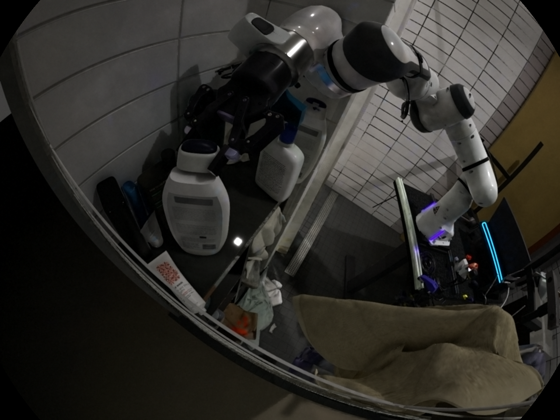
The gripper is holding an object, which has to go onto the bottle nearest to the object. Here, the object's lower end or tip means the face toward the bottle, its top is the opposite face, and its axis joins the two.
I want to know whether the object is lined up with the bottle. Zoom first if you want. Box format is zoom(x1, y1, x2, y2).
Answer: zoom(150, 110, 270, 230)
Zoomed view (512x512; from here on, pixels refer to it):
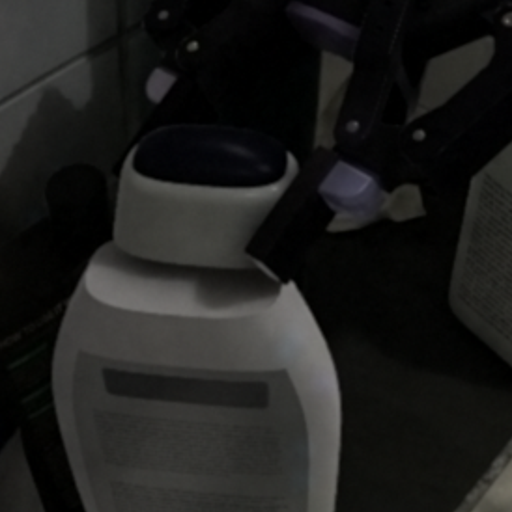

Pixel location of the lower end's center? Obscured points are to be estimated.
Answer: [210, 230]

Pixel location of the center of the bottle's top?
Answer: [183, 274]

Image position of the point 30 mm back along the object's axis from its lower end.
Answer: [210, 149]

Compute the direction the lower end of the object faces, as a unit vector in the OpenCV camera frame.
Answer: [-0.24, 0.62, 0.75]

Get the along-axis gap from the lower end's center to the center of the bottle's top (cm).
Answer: 0.59 cm

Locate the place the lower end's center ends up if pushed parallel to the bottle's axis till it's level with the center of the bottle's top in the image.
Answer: [210, 244]

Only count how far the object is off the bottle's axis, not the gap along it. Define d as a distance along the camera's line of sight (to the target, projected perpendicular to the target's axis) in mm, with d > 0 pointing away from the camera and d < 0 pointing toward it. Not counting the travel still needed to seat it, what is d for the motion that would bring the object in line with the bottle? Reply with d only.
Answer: -11.9

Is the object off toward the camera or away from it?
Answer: away

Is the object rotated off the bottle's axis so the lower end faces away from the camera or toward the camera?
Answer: Toward

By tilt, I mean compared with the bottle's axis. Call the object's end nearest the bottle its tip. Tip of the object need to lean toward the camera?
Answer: No
